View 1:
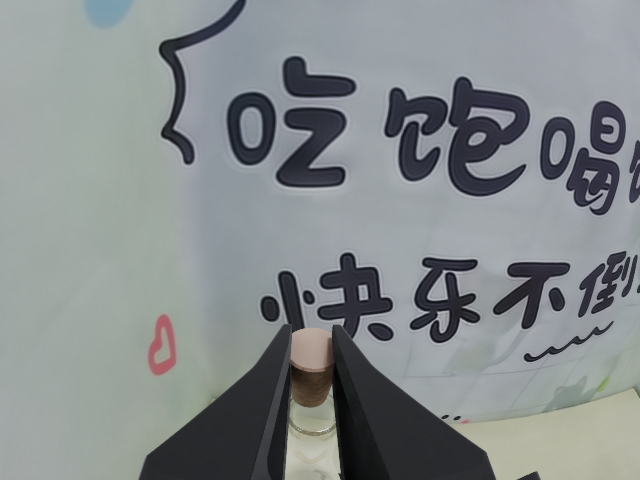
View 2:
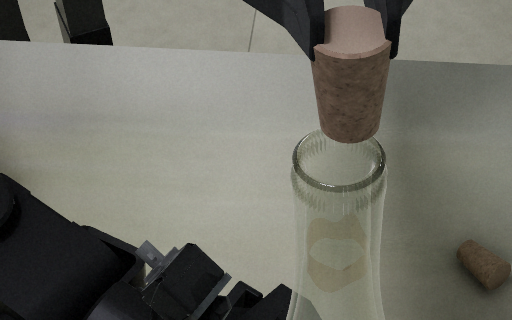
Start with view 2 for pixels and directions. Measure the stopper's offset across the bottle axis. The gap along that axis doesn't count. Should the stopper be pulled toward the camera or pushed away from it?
pushed

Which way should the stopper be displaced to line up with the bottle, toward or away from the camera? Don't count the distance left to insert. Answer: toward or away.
away

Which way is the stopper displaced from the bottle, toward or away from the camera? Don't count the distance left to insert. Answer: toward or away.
toward

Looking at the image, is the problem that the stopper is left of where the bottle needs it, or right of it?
It's right of it.

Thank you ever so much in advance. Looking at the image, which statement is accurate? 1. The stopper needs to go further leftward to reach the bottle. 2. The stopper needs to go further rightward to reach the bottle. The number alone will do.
1

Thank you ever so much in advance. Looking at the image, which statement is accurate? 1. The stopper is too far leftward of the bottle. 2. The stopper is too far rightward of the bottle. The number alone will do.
2
